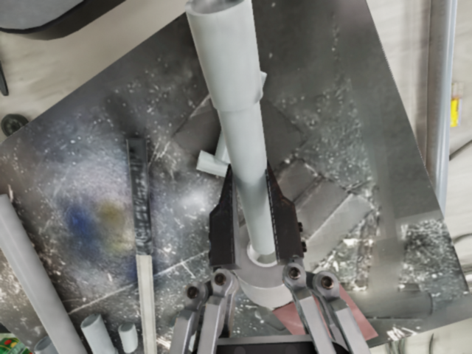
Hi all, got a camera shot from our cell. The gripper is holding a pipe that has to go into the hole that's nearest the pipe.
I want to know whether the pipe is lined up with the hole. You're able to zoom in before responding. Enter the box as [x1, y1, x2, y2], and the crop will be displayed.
[200, 180, 330, 310]
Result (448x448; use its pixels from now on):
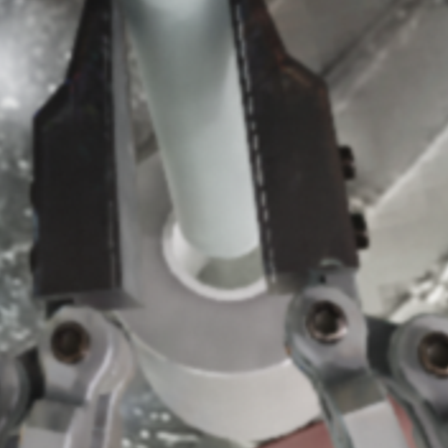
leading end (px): (221, 221)
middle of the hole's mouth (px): (225, 239)
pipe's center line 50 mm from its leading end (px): (195, 89)
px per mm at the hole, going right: 4.0
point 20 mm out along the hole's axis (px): (217, 202)
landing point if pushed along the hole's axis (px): (225, 242)
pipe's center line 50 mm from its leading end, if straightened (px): (197, 105)
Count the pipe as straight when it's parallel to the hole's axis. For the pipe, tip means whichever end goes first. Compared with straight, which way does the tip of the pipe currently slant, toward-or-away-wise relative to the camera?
Toward the camera
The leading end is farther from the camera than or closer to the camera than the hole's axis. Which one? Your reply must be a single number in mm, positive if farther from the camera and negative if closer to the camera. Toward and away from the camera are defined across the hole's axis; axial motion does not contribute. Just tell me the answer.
-0.9
